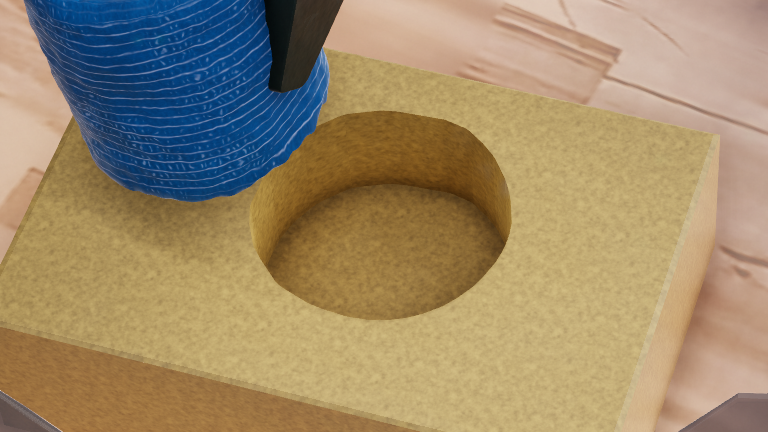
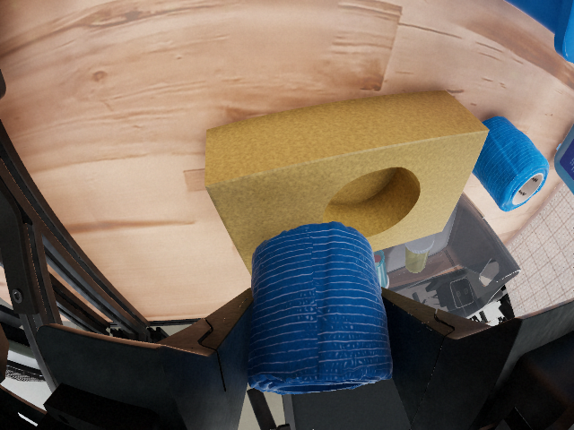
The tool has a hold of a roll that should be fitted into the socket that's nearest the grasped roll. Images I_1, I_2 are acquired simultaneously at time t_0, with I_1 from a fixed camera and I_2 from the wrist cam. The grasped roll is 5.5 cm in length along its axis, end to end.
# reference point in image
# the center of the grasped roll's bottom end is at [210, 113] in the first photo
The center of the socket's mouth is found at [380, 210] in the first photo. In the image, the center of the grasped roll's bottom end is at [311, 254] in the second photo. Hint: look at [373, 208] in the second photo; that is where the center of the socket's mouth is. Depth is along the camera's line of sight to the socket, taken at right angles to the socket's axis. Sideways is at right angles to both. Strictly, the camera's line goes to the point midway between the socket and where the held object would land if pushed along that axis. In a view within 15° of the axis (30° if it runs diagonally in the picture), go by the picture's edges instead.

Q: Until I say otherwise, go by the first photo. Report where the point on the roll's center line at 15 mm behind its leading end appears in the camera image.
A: [190, 60]
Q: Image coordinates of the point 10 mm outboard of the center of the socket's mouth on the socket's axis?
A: [377, 180]
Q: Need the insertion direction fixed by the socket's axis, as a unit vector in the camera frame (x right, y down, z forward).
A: [0.06, 0.59, 0.81]
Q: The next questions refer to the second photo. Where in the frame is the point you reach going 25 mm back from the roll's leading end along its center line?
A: [315, 310]
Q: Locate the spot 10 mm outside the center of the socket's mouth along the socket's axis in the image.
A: [381, 224]
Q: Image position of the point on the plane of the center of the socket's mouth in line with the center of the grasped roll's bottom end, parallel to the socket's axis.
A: [302, 222]
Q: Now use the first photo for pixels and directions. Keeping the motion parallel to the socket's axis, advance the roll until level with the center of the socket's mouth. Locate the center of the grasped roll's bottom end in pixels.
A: [219, 165]
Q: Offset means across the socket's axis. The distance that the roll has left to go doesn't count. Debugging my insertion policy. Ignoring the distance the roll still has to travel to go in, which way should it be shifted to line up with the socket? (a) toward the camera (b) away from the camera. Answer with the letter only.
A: a
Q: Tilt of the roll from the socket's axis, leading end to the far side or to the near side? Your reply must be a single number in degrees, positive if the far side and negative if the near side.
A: -7
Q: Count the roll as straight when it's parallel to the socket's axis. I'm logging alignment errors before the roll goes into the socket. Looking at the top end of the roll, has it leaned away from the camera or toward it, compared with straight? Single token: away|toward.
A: away
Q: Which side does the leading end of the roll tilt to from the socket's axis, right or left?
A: right
